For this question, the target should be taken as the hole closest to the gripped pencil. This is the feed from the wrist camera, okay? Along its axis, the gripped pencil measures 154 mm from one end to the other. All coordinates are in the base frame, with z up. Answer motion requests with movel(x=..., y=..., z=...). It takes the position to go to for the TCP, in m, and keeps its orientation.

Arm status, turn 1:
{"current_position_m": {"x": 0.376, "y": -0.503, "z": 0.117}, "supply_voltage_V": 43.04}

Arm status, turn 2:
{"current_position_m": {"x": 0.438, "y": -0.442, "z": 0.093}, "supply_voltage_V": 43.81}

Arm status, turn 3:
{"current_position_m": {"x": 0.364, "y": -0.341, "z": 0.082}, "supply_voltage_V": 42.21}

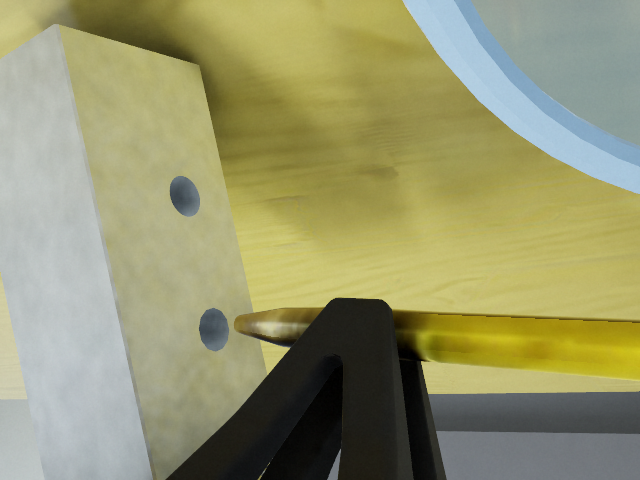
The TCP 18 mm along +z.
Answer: movel(x=0.364, y=-0.341, z=0.100)

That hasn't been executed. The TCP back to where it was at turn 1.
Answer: movel(x=0.376, y=-0.503, z=0.117)
